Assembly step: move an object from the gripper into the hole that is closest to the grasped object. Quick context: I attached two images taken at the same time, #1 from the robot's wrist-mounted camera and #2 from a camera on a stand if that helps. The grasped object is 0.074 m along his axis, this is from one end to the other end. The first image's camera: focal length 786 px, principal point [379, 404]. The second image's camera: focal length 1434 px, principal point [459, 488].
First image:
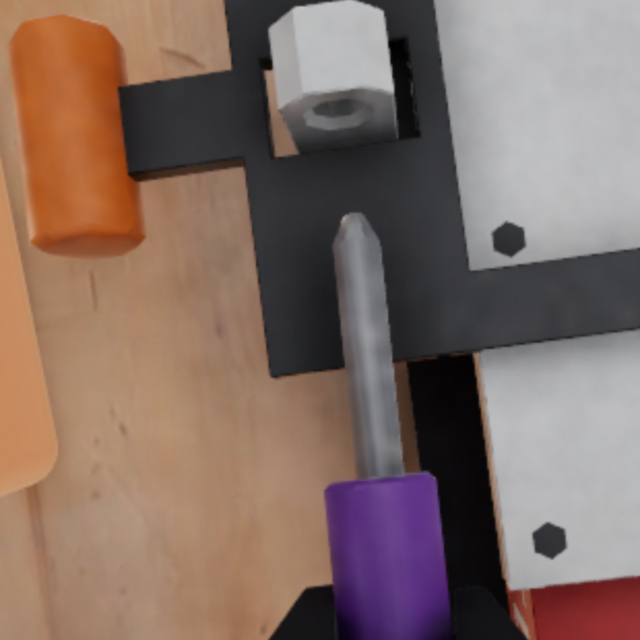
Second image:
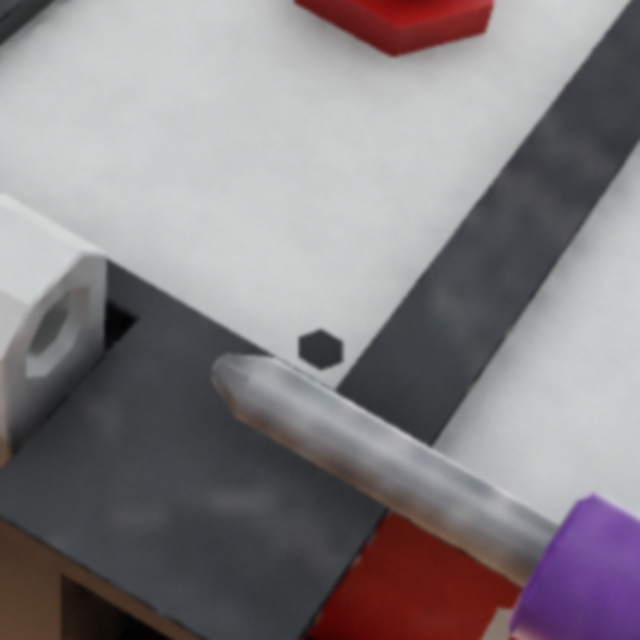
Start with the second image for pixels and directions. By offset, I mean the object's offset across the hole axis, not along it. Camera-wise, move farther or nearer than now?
Farther

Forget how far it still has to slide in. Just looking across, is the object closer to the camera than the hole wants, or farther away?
closer

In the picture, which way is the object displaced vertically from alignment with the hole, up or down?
Up

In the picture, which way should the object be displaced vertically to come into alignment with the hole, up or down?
Down

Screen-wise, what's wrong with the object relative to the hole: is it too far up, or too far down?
It's too far up on the screen.

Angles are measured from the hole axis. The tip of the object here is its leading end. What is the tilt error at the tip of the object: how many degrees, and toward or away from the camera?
3° away from the camera

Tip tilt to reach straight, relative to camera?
3° toward the camera.

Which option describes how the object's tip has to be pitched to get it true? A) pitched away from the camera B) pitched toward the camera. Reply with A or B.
B
